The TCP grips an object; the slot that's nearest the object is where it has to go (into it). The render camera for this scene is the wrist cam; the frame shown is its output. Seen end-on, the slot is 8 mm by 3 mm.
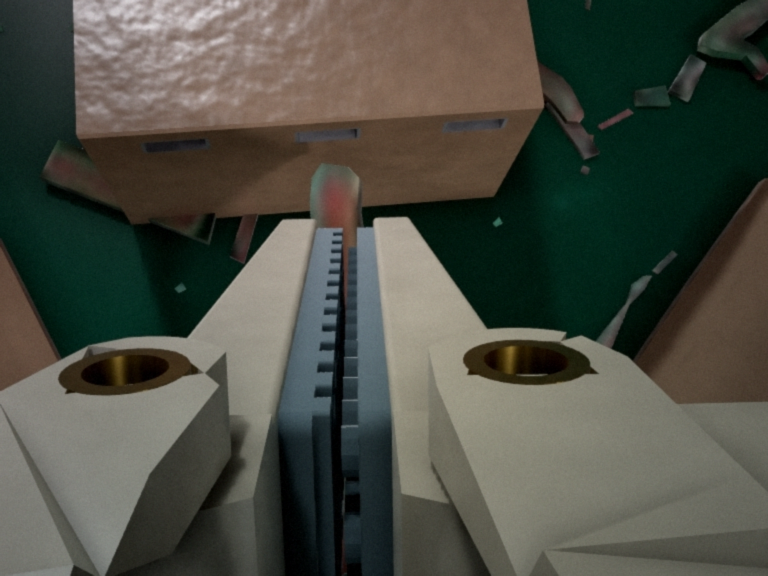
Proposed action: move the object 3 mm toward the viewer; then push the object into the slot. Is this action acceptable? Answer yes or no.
No. That move goes the wrong way. Twist the object 17 deg clockwise, as seen from its tail end. Shift the object 3 mm away from the viewer. Then guide it straight in.
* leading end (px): (332, 163)
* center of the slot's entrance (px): (327, 135)
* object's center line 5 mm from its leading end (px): (335, 199)
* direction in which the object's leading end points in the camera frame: [-0.09, -0.97, 0.23]
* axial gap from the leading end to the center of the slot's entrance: 5 mm
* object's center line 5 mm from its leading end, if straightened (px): (336, 199)
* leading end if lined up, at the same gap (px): (331, 171)
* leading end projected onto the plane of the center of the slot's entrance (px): (329, 126)
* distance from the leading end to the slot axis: 3 mm
